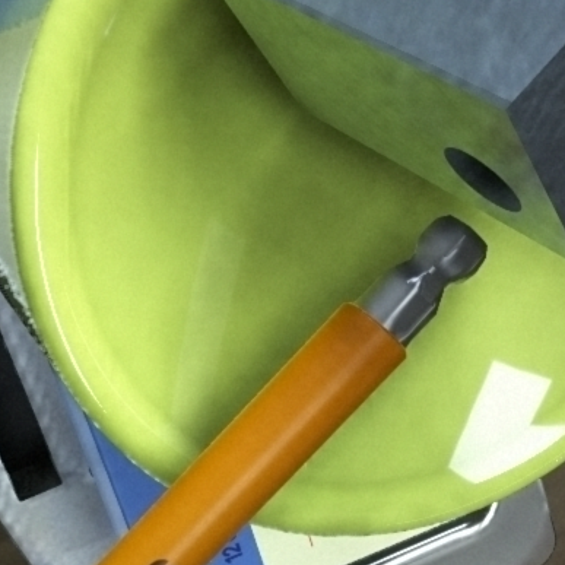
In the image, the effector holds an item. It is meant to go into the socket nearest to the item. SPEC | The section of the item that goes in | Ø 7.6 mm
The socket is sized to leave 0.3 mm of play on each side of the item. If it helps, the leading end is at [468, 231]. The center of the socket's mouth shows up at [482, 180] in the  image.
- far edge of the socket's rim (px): [474, 189]
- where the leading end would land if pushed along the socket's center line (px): [487, 211]
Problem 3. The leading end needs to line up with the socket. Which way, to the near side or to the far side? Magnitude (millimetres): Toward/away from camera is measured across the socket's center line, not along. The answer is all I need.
near side, 7 mm
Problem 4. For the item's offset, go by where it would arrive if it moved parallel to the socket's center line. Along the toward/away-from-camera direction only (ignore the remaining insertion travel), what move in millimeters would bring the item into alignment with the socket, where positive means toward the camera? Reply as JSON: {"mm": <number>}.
{"mm": 7}
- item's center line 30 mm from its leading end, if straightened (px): [242, 475]
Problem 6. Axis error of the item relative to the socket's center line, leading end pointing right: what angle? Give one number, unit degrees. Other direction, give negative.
+1
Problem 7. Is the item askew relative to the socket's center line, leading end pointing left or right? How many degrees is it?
right, 1°
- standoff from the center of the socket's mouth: 2 mm
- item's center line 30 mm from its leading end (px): [238, 472]
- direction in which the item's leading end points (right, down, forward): [0.67, -0.73, -0.15]
